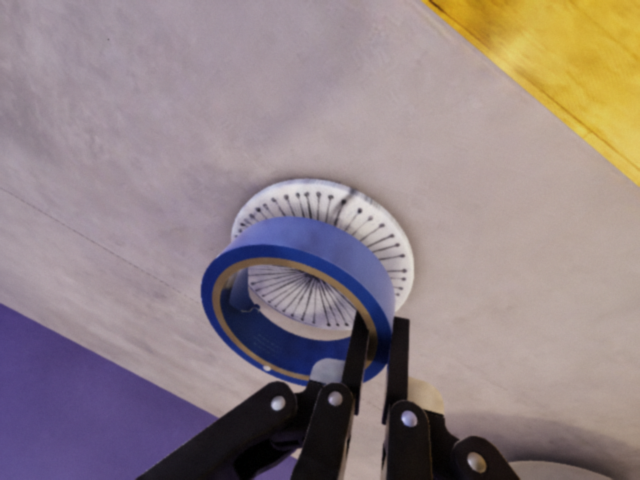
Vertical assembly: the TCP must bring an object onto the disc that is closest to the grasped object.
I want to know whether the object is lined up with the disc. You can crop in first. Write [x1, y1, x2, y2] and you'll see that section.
[210, 20, 560, 370]
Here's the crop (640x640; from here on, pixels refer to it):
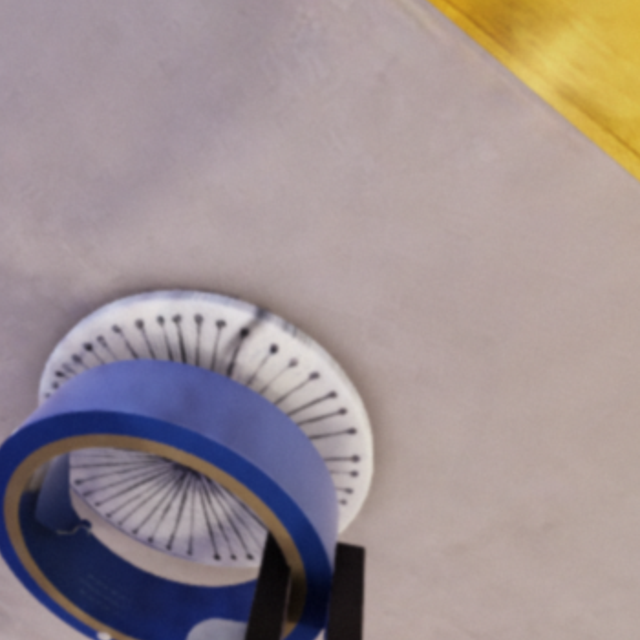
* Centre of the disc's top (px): [193, 458]
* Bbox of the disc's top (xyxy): [37, 299, 372, 568]
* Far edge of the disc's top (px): [155, 552]
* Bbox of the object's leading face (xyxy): [32, 358, 339, 606]
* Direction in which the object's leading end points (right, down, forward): [0.27, -0.52, 0.81]
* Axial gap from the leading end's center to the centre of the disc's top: 11.1 mm
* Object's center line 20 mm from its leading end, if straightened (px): [153, 554]
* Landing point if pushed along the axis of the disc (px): [185, 475]

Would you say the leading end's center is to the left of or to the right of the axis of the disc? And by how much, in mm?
Left, 0.4 mm

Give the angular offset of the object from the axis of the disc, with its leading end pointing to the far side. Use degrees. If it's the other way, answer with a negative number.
2.7

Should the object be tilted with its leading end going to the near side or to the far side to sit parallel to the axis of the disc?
Near side

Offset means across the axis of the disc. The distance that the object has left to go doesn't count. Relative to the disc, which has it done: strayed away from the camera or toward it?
away

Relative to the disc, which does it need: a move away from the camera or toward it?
toward
